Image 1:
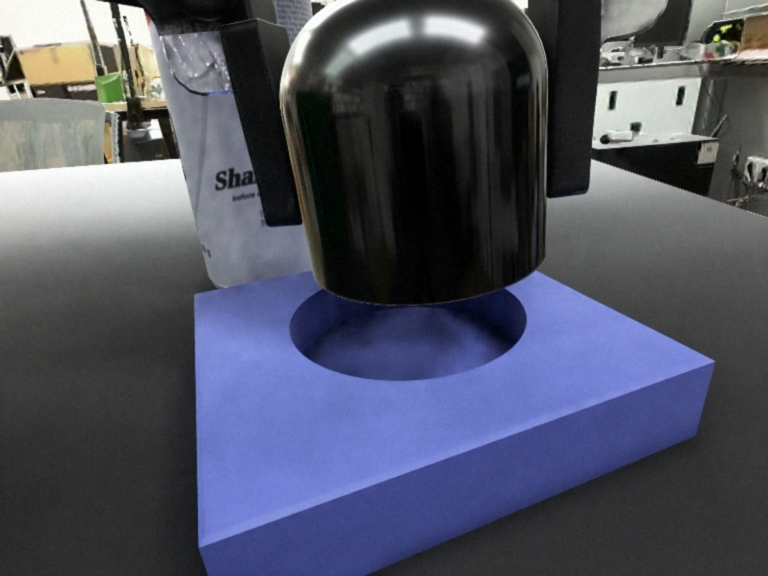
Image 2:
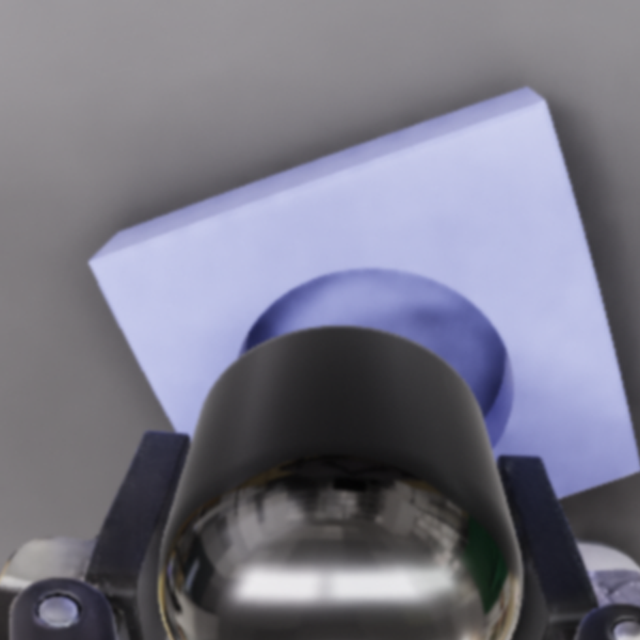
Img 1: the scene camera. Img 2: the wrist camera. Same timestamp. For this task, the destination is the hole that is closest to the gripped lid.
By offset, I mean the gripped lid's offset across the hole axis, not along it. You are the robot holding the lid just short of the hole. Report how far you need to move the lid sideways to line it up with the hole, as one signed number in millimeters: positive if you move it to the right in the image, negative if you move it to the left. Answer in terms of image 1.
-5.2 mm
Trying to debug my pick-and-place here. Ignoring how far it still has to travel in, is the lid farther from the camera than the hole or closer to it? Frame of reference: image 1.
Farther
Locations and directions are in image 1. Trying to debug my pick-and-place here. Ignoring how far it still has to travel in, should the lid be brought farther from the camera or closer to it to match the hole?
Closer
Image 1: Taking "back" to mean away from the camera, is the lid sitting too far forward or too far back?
too far back
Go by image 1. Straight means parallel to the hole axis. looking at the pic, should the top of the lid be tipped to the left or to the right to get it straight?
right
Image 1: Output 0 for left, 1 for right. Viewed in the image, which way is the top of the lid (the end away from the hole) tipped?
0
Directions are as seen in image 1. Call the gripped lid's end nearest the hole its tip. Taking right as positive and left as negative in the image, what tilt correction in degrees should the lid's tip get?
-3°
